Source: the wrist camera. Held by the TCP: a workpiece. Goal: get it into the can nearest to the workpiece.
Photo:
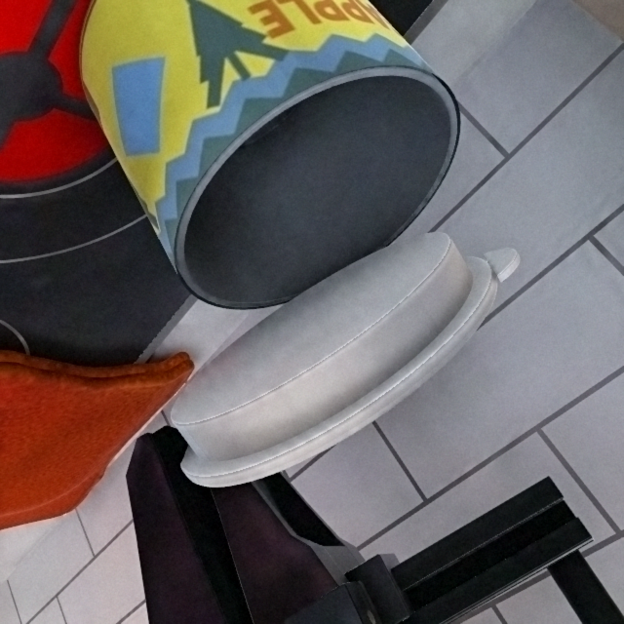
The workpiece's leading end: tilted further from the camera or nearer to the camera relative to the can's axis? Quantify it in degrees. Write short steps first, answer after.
If it were straight, the workpiece would be seen about 66° from end-on
It's seen about 101° from end-on
Its back end leans 101 - 66 = 35° further from the camera, so its leading end points nearer to the camera
Answer: 35 degrees nearer
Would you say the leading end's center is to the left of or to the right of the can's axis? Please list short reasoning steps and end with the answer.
Leading end at (305, 319), can at (325, 208)
Gap along the axis ≈ 19.4 mm
Pushed straight in, it lands at (257, 241)
Its miss has a component of 74.6 px to the left
Scale that way ≈ 5.12 px/mm
Offset = 74.6 / 5.12 = 14.6 mm
Answer: Left
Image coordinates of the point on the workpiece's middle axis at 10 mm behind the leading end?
(335, 364)
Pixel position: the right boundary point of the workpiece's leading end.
(442, 231)
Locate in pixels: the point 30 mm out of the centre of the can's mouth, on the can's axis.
(408, 327)
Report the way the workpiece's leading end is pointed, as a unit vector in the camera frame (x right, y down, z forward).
[-0.54, -0.82, -0.19]
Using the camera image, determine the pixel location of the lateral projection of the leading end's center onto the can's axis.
(376, 282)
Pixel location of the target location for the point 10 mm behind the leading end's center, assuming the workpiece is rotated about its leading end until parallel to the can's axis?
(333, 364)
